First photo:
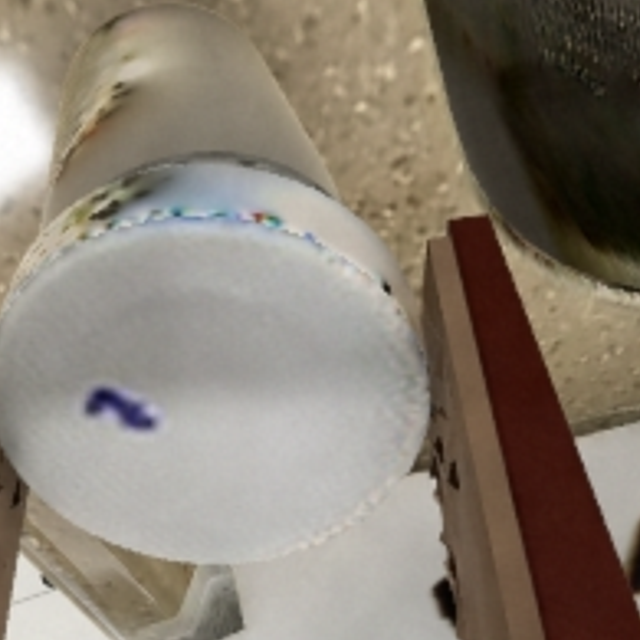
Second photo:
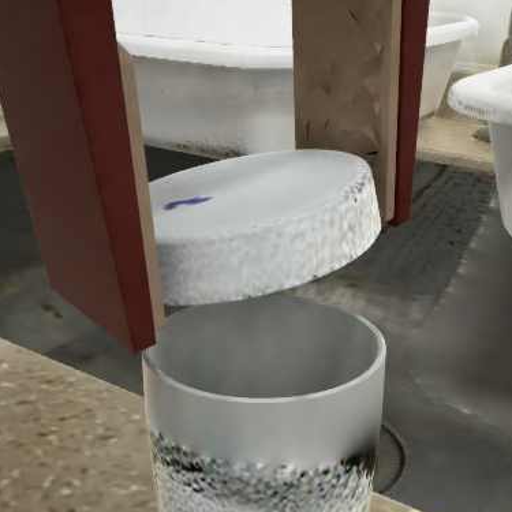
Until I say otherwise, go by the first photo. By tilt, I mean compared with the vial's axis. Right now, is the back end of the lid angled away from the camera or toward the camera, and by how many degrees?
Toward the camera, 7 degrees
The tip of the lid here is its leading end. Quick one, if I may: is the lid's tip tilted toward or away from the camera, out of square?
Away
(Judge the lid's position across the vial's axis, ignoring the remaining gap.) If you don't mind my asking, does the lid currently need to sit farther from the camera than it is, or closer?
farther
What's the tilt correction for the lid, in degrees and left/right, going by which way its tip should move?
9° left
